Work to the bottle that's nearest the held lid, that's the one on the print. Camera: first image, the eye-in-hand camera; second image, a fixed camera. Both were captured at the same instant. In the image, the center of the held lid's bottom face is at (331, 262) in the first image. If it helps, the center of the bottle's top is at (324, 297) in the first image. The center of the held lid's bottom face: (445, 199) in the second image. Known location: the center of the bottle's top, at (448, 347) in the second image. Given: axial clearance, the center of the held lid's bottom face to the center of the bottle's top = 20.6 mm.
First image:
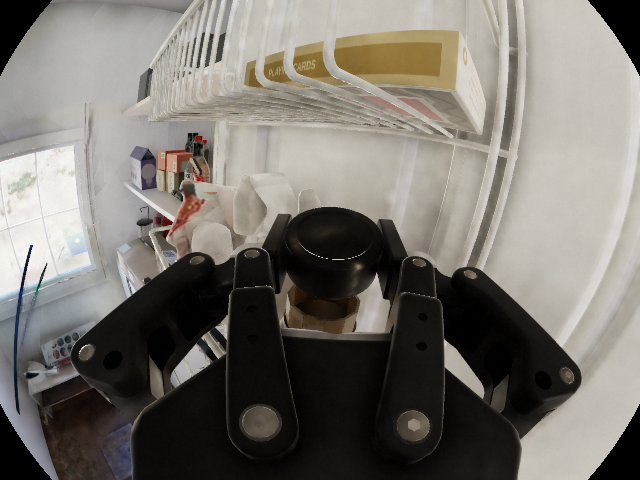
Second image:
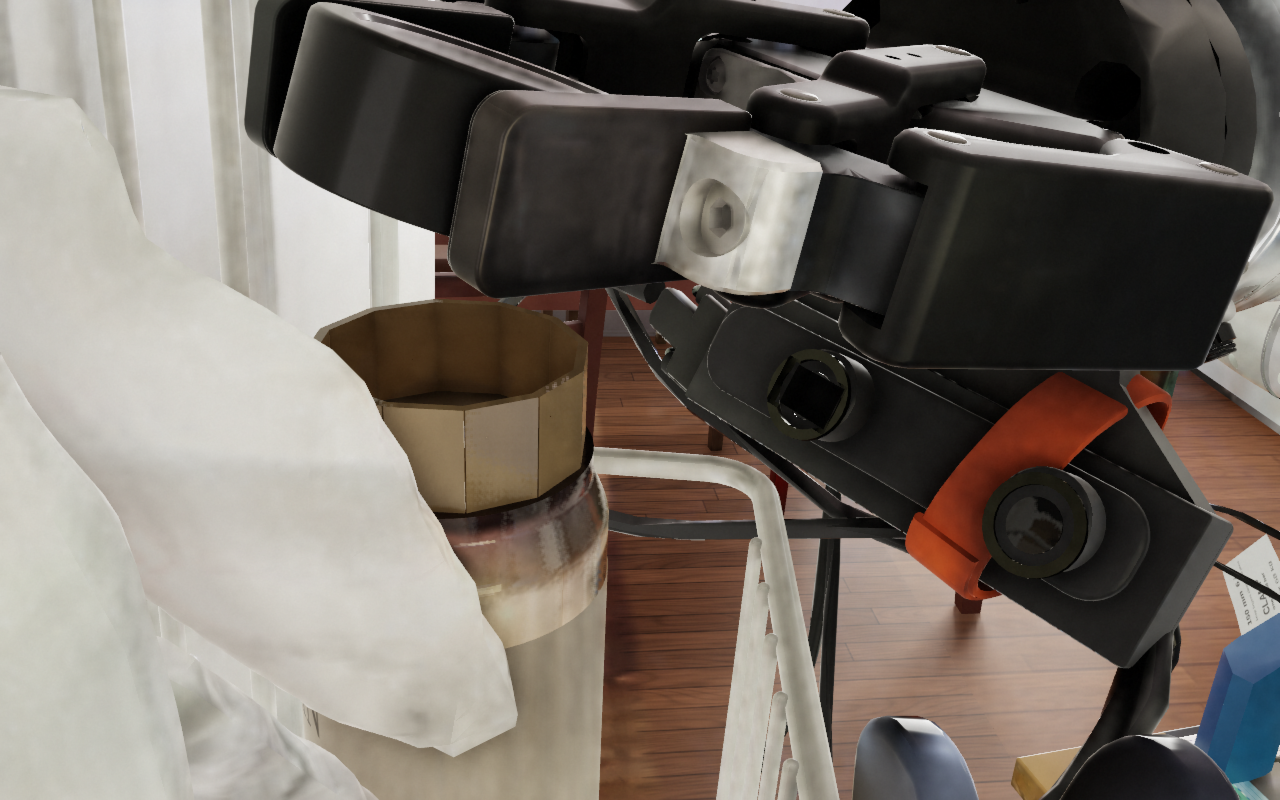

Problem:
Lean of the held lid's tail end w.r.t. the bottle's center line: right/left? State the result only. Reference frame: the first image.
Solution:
left
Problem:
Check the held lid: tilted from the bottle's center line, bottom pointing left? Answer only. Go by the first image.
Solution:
no
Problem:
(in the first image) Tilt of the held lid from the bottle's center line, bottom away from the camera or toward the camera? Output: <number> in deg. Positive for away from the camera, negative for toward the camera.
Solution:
17
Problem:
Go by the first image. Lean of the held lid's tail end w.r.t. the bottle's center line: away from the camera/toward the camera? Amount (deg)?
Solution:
toward, 17°
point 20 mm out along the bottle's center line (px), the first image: (330, 263)
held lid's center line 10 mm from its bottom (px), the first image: (332, 247)
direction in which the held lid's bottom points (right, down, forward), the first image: [-0.03, 0.77, 0.63]
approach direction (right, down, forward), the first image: [-0.13, 0.92, 0.38]
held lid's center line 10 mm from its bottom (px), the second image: (467, 125)
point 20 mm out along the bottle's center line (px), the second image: (447, 205)
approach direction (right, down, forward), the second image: [-0.05, 0.91, 0.42]
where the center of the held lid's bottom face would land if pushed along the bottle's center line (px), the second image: (446, 346)
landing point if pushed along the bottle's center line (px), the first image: (325, 297)
